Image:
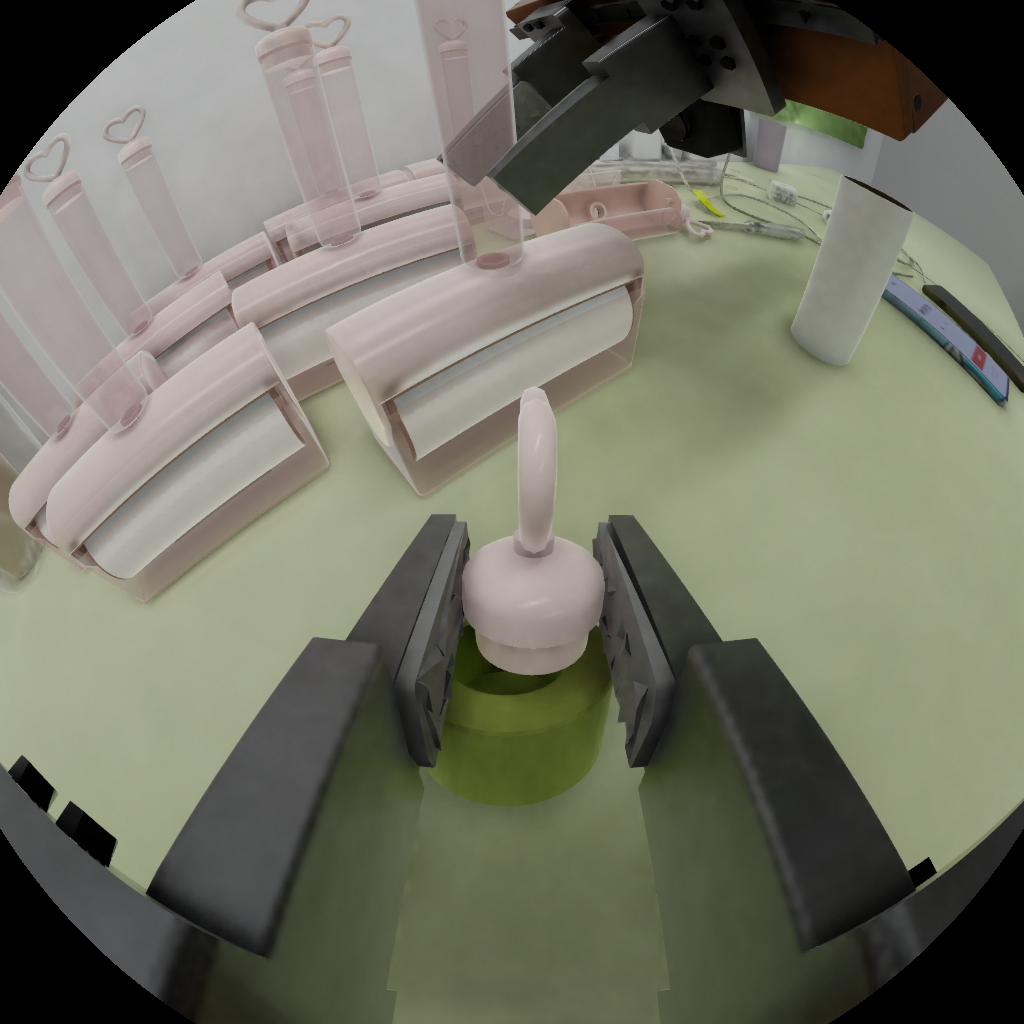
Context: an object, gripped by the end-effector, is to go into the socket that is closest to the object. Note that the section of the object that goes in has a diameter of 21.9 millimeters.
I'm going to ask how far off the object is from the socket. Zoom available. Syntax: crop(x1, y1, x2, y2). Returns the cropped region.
crop(200, 210, 780, 790)
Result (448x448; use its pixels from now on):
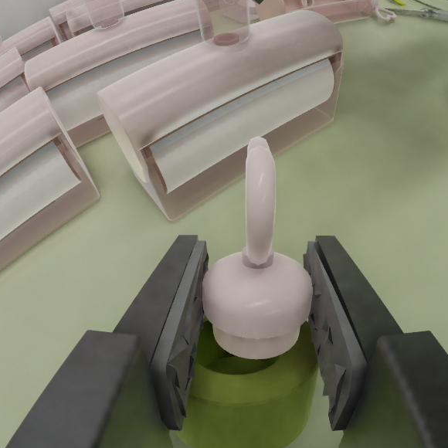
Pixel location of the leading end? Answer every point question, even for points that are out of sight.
[256, 329]
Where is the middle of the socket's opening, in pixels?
[236, 340]
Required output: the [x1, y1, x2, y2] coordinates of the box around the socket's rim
[187, 314, 286, 374]
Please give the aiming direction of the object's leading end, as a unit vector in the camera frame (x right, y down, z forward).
[0.01, 0.92, 0.39]
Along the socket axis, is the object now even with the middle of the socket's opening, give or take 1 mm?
no
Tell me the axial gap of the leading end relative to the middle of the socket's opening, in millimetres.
5.7 mm
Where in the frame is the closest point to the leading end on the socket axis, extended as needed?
[236, 321]
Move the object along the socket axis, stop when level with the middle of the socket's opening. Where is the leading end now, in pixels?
[255, 348]
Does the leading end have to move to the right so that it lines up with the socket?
no
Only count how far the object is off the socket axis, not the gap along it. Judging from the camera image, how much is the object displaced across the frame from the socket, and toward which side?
4.4 mm toward the right
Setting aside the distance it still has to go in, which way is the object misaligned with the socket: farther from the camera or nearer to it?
Nearer
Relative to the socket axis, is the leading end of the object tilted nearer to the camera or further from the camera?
further
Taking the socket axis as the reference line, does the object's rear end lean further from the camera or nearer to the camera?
nearer
